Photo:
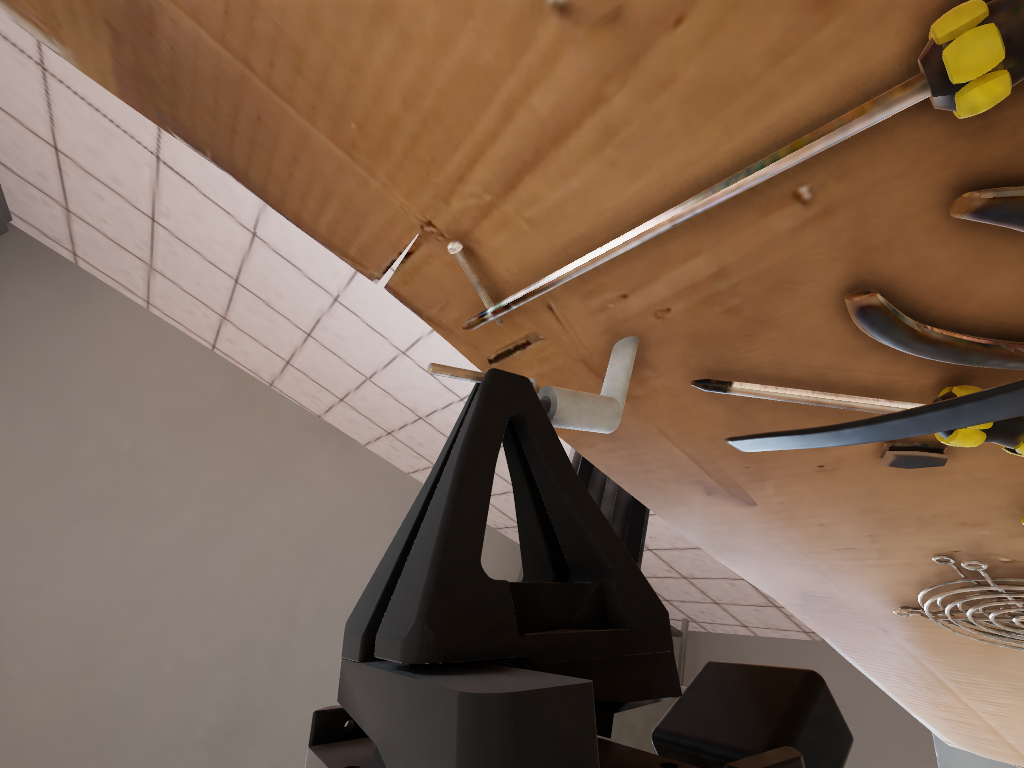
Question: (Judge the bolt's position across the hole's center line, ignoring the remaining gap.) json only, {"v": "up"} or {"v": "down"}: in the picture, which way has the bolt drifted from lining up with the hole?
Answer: {"v": "up"}
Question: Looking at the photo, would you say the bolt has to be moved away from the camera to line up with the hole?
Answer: No
